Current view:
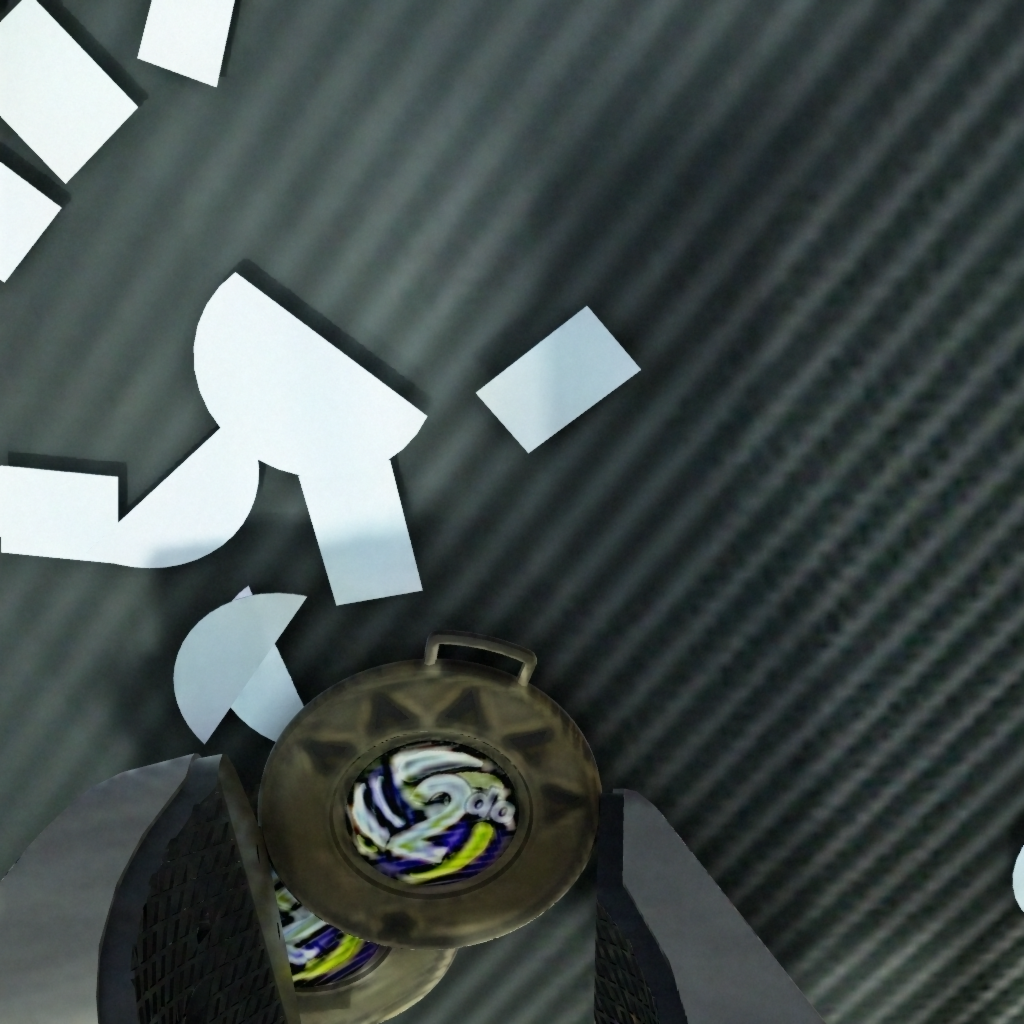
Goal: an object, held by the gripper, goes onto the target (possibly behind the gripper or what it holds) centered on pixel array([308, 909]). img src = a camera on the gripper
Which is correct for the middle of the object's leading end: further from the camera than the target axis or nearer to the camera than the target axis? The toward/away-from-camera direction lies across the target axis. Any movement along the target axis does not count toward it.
Nearer
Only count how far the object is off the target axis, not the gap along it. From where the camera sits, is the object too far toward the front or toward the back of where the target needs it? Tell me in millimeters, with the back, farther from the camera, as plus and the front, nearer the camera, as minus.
-19 mm
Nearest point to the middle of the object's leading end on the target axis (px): [307, 916]
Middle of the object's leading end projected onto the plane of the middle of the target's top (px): [436, 787]
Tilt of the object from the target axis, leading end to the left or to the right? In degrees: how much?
Left, 1 degree
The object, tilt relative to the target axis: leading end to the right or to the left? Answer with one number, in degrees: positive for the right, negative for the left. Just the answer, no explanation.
-1
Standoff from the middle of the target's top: 0.001 m
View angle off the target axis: 43 degrees
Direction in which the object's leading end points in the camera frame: [-0.06, -0.37, 0.93]
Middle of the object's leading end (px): [436, 793]
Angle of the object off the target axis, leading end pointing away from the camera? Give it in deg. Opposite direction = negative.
1
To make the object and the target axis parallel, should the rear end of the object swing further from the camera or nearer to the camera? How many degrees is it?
Further, 1 degree
